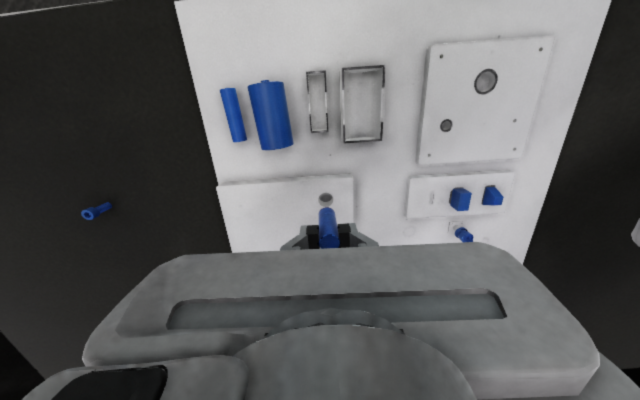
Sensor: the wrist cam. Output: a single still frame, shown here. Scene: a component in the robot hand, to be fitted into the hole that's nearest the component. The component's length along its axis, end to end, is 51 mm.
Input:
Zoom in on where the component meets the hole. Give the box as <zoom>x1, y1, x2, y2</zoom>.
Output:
<zoom>270, 170, 370, 270</zoom>
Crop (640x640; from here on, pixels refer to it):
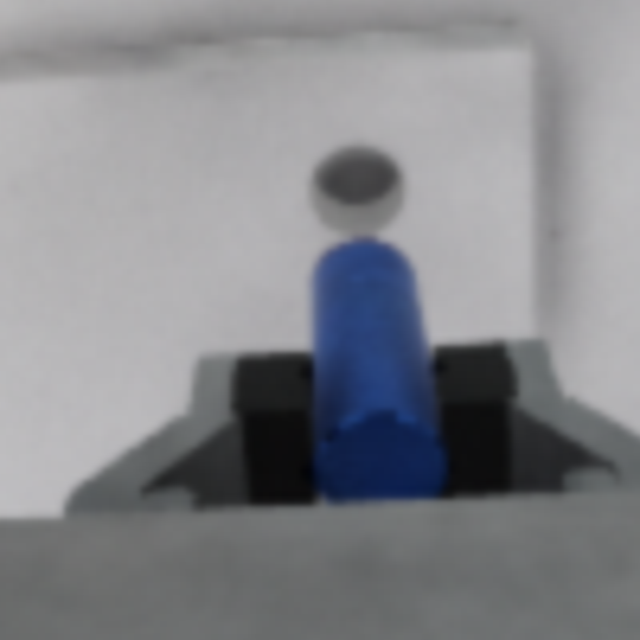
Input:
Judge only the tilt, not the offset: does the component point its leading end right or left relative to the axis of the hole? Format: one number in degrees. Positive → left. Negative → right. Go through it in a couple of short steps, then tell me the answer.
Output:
Leading end at [363, 284]
50 mm back along its center line: [380, 467]
If it were straight, that would be at [378, 471]
The difference has a component of 1.6 px right
At about 8.47 px/mm, that's 1.6 / 8.47 = 0.2 mm
Its tail end leans asin(0.2 / 50) = 0° that way
So: 0
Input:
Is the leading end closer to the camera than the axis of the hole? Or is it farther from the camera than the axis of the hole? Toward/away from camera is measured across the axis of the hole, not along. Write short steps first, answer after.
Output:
Leading end at [363, 284], hole at [357, 191]
Gap along the axis ≈ 41.3 mm
Pushed straight in, it lands at [354, 181]
Its miss has a component of 10.8 px closer to the camera
Scale that way ≈ 5.26 px/mm
Offset = 10.8 / 5.26 = 2.1 mm
So: Closer
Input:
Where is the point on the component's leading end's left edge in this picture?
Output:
[309, 289]
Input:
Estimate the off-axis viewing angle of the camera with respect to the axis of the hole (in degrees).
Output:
23
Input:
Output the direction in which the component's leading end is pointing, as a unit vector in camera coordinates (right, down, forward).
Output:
[-0.01, -0.37, 0.93]
